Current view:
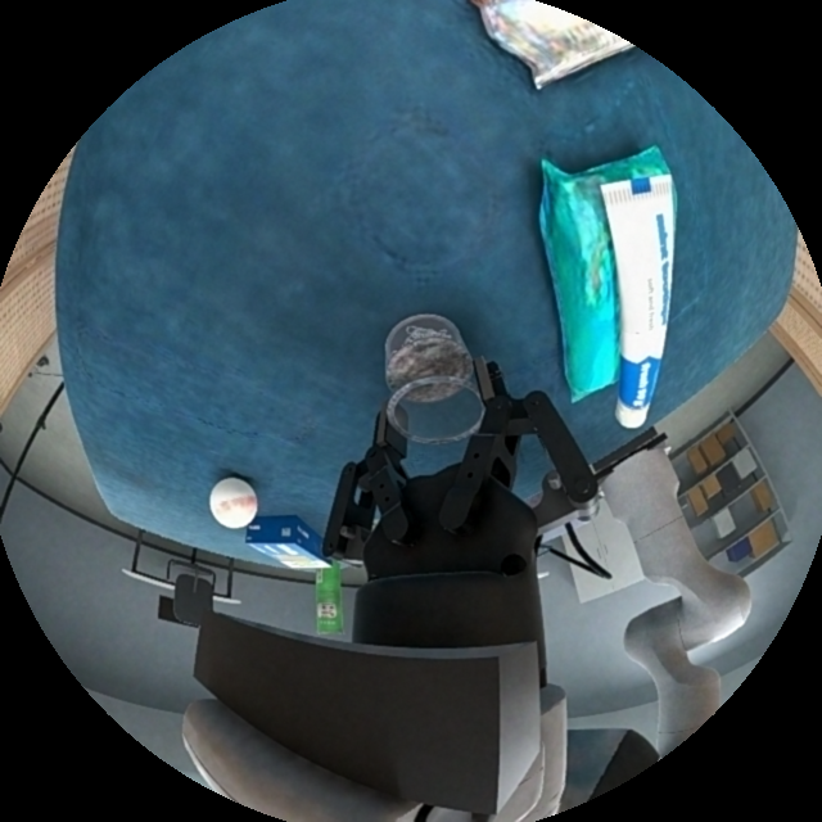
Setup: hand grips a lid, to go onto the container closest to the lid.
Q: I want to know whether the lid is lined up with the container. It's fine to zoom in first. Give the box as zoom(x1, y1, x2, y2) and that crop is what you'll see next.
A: zoom(320, 280, 520, 480)
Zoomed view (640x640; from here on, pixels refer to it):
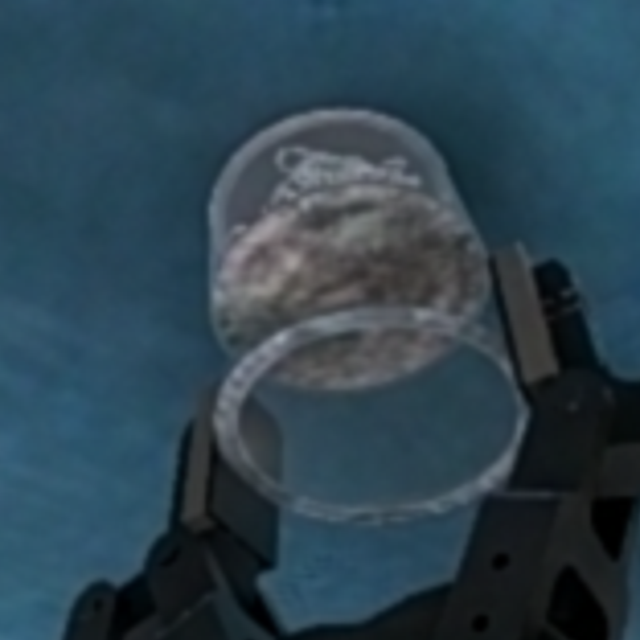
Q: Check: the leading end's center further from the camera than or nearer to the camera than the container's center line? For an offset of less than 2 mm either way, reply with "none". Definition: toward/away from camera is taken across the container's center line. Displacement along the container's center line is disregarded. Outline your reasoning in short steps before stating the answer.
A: Leading end at [377, 405], container at [351, 297]
Gap along the axis ≈ 27.4 mm
Pushed straight on, it lands at [355, 306]
Its miss has a component of 10.5 px further from the camera
Scale that way ≈ 3.49 px/mm
Offset = 10.5 / 3.49 = 3.0 mm
Final answer: Further
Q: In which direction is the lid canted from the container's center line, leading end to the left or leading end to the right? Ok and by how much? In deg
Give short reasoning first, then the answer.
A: Leading end at [377, 405]
10 mm back along its center line: [380, 446]
If it were straight, that would be at [386, 446]
The difference has a component of 5.9 px to the left
At about 5.49 px/mm, that's 5.9 / 5.49 = 1.1 mm
Its tail end leans asin(1.1 / 10) = 6° that way, so its leading end points to the right
Final answer: Right, 6°
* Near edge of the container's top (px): [325, 185]
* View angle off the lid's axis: 49°
